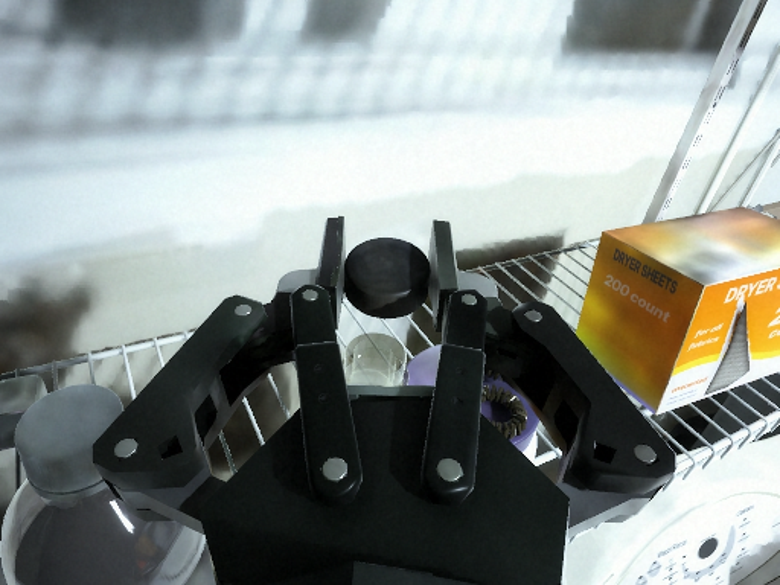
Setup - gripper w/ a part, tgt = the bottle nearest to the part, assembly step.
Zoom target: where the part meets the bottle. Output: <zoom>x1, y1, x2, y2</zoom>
<zoom>280, 260, 470, 450</zoom>
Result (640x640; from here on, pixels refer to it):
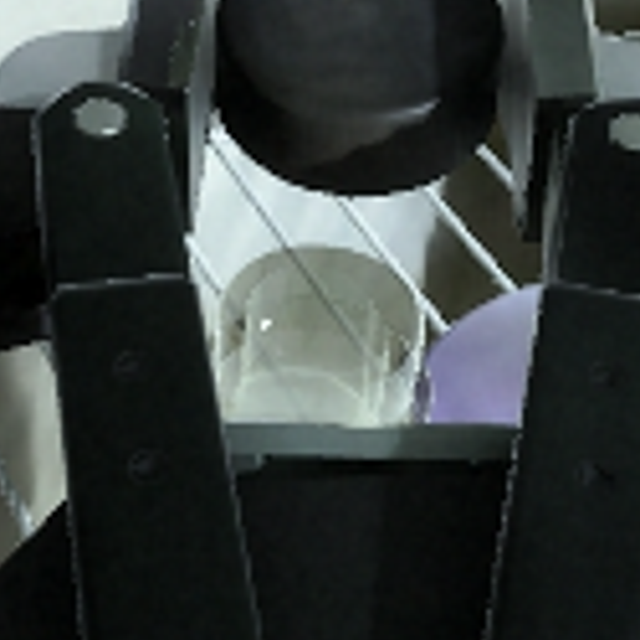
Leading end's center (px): [356, 91]
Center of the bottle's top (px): [323, 307]
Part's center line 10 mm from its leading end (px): [359, 22]
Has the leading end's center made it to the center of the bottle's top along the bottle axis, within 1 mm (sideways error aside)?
No
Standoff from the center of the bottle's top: 33 mm
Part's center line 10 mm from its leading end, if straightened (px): [367, 12]
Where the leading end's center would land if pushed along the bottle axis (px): [324, 319]
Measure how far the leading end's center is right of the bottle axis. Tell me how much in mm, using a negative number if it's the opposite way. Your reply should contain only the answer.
0
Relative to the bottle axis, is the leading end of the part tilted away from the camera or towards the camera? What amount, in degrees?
10.2 degrees away
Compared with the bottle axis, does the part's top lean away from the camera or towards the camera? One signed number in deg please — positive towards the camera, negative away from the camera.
10.2
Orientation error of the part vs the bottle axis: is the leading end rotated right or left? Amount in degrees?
3.5 degrees right
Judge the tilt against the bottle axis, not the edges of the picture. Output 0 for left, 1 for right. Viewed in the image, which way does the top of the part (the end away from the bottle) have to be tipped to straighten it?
1
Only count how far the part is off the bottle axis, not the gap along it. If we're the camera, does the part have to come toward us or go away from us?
away from us
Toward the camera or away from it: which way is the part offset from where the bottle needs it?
Toward
